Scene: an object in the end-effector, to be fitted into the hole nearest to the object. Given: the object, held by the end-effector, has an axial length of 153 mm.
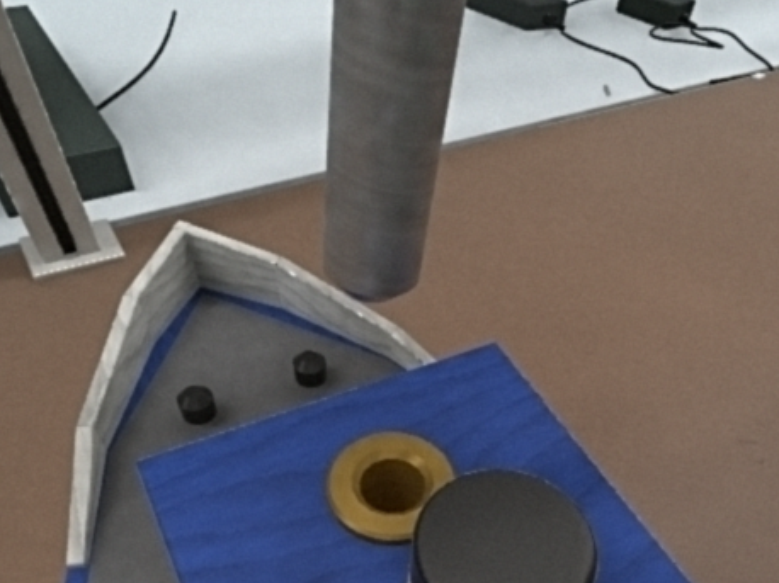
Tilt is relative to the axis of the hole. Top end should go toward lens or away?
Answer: toward

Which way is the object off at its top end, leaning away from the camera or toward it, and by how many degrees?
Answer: Away from the camera, 6.3°

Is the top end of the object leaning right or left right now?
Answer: Right

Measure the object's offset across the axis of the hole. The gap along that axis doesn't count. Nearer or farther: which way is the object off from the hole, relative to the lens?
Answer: Nearer

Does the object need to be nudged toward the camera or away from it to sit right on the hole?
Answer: Away from it

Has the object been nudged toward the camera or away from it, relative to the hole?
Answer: Toward it

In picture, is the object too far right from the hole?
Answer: No

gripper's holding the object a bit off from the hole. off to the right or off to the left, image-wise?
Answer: to the left

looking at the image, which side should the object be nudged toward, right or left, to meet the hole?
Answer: right
